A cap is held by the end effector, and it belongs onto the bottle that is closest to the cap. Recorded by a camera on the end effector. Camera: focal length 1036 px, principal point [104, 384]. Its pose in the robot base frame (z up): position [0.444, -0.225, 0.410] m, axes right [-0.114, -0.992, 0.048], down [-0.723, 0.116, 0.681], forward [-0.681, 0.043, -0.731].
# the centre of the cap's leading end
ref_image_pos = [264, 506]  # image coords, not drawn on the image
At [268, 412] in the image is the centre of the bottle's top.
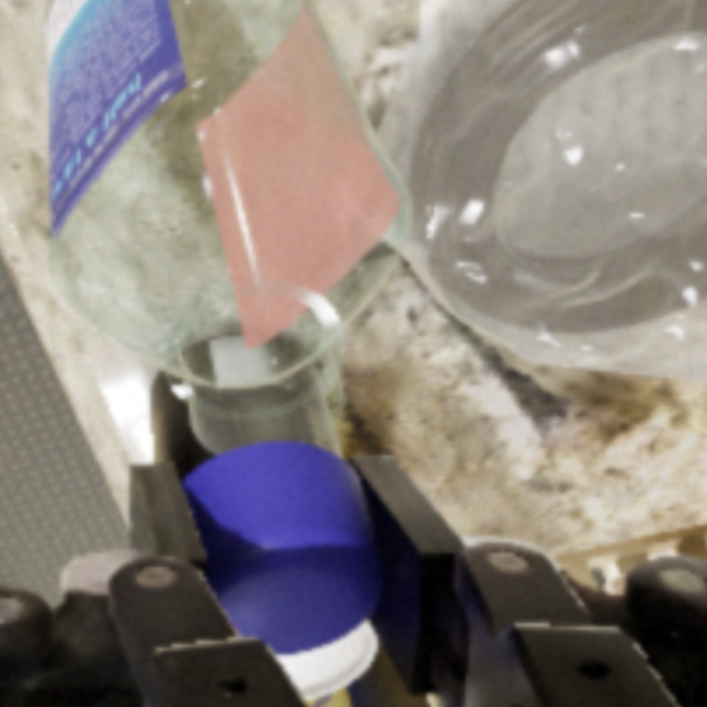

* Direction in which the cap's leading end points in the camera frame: [-0.06, -0.69, 0.72]
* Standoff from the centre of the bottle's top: 13 mm
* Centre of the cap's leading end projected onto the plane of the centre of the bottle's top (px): [251, 445]
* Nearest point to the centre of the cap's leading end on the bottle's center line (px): [282, 472]
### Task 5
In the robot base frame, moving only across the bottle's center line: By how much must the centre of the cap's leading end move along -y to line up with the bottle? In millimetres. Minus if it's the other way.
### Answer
3
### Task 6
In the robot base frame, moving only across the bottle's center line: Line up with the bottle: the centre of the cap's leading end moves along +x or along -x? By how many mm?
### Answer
+x, 8 mm
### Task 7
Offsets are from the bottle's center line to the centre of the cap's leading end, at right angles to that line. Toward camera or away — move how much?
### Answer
7 mm toward the camera.
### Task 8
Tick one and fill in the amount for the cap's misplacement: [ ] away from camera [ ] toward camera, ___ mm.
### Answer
Away from camera, 7 mm
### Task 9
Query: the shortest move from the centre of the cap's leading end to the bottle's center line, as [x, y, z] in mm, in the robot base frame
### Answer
[7.6, -2.9, 0.0]
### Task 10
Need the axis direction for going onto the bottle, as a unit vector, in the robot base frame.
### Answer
[0.00, 0.00, -1.00]
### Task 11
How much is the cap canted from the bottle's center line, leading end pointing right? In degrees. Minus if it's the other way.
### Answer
0
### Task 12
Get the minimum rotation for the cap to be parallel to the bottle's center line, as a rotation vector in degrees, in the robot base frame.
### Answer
[0, 1, 0]
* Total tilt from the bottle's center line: 1°
